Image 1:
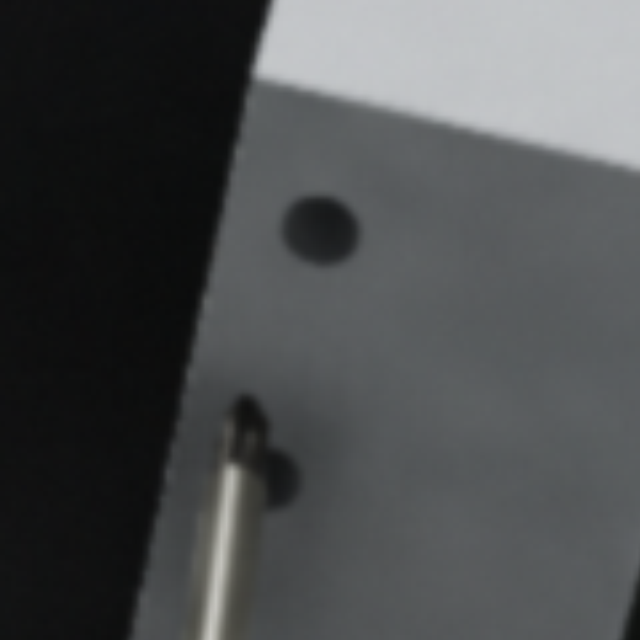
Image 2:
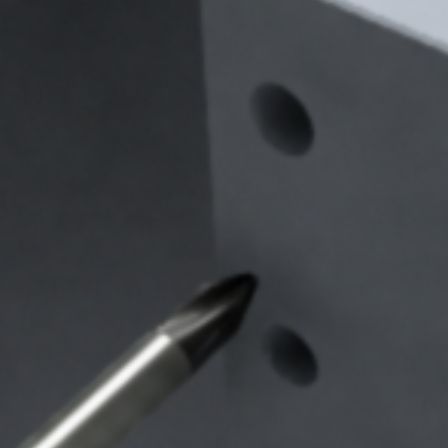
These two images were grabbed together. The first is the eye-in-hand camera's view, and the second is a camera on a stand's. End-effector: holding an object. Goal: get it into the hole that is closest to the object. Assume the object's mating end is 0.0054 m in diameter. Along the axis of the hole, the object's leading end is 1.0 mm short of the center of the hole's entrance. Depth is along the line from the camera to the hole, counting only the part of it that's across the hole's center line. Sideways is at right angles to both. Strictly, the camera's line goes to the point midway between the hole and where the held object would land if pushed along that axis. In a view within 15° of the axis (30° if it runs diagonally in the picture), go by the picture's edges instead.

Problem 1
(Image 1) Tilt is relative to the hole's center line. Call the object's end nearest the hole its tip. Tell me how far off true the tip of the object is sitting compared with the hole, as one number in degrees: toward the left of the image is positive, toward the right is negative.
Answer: 3.7°
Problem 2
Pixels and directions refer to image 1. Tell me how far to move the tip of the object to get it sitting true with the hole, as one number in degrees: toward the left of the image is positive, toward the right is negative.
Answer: -3.7°
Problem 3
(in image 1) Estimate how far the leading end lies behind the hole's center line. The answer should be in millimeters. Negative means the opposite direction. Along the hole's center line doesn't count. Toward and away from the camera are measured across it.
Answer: -8.5
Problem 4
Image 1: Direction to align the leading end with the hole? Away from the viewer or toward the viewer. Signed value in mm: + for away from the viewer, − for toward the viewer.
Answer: +8.5
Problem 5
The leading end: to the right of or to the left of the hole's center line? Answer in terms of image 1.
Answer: left
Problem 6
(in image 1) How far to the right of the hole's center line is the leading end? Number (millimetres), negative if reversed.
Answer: -3.0
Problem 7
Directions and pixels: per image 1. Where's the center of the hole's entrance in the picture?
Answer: [263, 477]
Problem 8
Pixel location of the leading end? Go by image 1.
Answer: [246, 399]
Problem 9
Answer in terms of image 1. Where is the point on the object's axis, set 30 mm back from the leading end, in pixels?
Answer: [217, 625]
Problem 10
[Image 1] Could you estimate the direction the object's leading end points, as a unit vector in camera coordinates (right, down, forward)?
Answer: [0.11, -0.38, 0.92]
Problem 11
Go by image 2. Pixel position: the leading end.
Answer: [253, 278]
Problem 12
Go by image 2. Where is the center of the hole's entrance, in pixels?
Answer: [289, 355]
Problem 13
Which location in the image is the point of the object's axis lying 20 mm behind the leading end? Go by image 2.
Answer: [114, 403]
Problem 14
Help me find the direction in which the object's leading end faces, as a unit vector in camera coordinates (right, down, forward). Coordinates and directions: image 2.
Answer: [0.54, -0.58, 0.61]
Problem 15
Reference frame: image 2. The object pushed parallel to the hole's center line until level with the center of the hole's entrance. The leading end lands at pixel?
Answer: [261, 272]
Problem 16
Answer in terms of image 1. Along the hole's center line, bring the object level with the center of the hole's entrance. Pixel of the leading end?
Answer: [248, 392]
